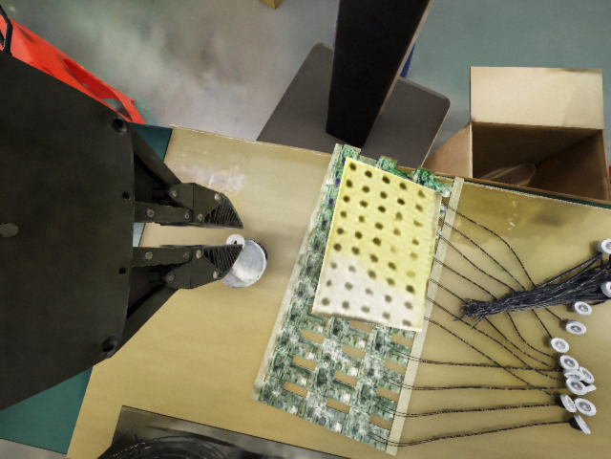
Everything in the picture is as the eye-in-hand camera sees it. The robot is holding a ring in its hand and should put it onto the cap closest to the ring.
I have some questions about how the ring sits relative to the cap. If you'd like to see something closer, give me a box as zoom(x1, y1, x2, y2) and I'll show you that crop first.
zoom(160, 180, 320, 340)
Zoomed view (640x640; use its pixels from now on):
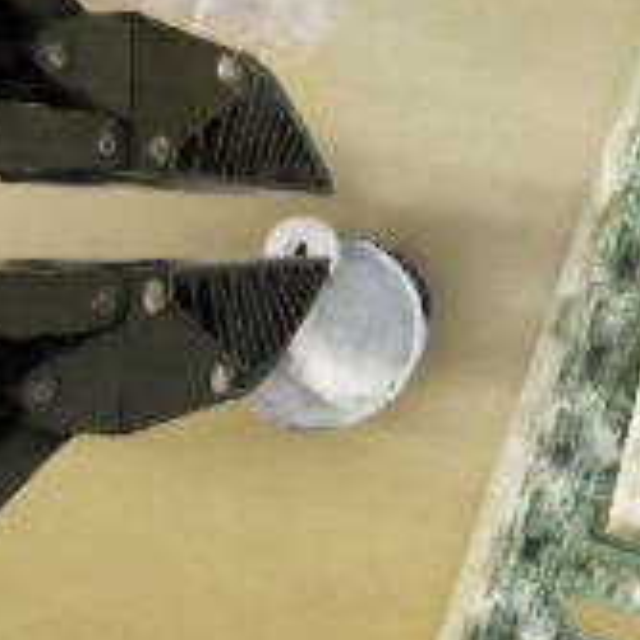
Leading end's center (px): (306, 253)
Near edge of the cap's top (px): (413, 341)
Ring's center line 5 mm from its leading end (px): (295, 251)
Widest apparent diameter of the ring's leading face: 70 px
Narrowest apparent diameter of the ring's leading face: 63 px
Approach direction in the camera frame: [0.03, 0.15, 0.99]
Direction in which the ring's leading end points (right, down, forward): [0.19, 0.17, 0.97]

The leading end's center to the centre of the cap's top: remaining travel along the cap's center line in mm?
Can't tell exactly from this far: probably 0 to 13 mm. A closer look would help.
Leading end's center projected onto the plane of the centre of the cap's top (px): (314, 255)
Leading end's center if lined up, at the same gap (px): (306, 329)

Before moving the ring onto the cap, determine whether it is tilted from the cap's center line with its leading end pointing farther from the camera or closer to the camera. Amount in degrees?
Unclear from this view: probably between 19° closer and 21° farther. I'd look again from closer, or from another side.

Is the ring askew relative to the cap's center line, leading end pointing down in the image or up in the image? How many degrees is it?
Unclear from this view: somewhere between 8° up and 33° down. I'd look again from closer, or from another side.

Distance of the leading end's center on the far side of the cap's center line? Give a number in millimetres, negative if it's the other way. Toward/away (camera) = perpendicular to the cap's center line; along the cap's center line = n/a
2.7

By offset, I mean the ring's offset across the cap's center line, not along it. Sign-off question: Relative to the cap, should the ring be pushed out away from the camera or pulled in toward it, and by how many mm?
In toward the camera, 2.7 mm
